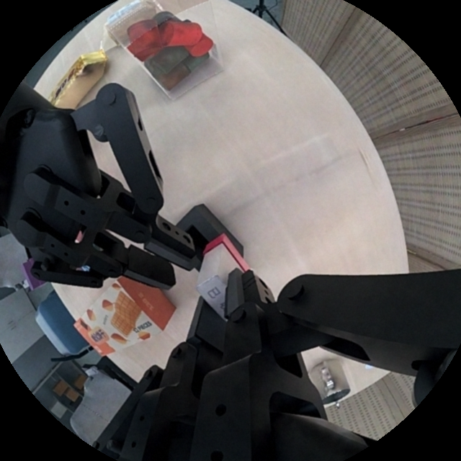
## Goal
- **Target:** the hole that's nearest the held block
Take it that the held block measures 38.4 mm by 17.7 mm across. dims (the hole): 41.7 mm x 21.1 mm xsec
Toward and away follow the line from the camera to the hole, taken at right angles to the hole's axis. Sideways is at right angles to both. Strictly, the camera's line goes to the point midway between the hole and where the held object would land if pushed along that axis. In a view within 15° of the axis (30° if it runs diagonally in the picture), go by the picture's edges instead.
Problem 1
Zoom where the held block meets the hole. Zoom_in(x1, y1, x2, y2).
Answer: zoom_in(130, 140, 310, 320)
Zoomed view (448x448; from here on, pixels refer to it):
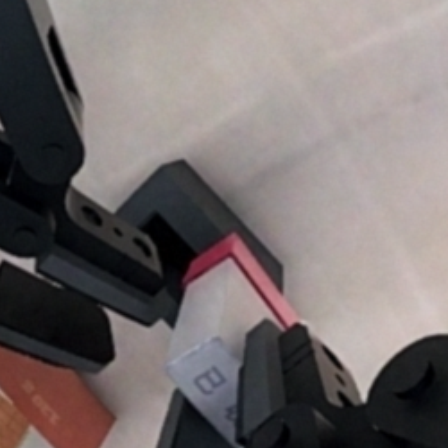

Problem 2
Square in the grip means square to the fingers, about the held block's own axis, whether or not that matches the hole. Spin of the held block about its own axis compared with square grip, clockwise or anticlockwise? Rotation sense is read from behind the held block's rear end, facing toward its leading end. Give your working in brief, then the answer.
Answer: Across its leading end, its midline runs from (225, 307) to (269, 278)
Square in the fingers, that would run from (227, 310) to (267, 276)
So it's rolled about 7° clockwise
=> Clockwise

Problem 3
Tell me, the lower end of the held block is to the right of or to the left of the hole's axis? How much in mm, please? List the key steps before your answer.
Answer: Leading end at (247, 293), hole at (173, 264)
Gap along the axis ≈ 27.5 mm
Pushed straight in, it lands at (253, 268)
Its miss has a component of 72.6 px to the right
Scale that way ≈ 2.57 px/mm
Offset = 72.6 / 2.57 = 28.2 mm
=> 28.2 mm right

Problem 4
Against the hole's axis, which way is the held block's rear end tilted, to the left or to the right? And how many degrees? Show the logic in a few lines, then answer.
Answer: Leading end at (247, 293)
20 mm back along its center line: (246, 318)
If it were straight, that would be at (241, 318)
The difference has a component of 4.3 px to the right
At about 3.5 px/mm, that's 4.3 / 3.5 = 1.2 mm
Its rear end leans asin(1.2 / 20) = 3° that way, so its leading end points to the left
=> 3° right

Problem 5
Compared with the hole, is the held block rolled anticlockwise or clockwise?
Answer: Clockwise

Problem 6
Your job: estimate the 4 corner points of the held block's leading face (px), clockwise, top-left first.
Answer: (190, 262), (235, 231), (302, 322), (258, 349)

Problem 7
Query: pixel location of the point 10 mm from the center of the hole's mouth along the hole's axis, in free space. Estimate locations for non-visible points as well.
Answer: (166, 272)

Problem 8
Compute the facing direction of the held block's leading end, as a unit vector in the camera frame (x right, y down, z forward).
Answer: [0.01, -0.21, 0.98]

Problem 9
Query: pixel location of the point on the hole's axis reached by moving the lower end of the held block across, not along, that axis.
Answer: (153, 288)

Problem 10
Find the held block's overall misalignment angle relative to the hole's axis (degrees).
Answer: 4
